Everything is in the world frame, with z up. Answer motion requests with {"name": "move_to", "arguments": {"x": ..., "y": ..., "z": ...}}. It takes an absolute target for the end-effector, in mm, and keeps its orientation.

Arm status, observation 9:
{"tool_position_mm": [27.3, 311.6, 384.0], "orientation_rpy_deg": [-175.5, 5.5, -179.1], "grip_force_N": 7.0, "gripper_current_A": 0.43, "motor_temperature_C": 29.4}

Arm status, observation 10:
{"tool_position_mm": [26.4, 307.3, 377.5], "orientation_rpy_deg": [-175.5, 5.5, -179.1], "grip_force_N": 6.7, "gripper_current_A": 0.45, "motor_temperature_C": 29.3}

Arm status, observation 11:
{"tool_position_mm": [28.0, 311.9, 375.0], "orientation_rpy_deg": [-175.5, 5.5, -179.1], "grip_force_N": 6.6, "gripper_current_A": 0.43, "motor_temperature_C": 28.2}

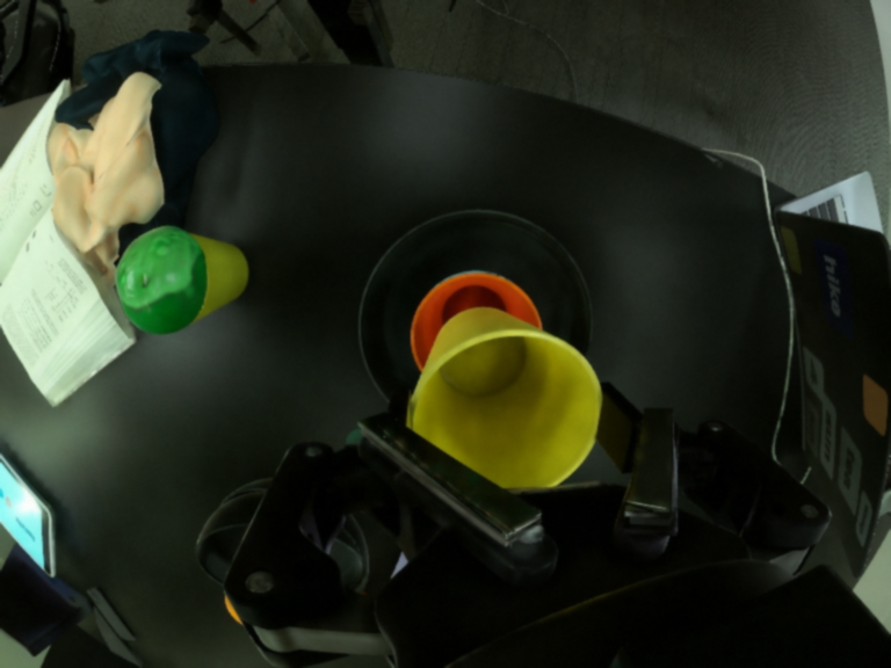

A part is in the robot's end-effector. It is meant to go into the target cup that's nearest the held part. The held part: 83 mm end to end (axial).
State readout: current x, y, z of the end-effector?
[28.0, 311.9, 375.0]
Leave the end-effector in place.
{"name": "move_to", "arguments": {"x": 28.0, "y": 311.9, "z": 375.0}}
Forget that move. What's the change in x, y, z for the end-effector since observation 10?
[1.6, 4.6, -2.5]
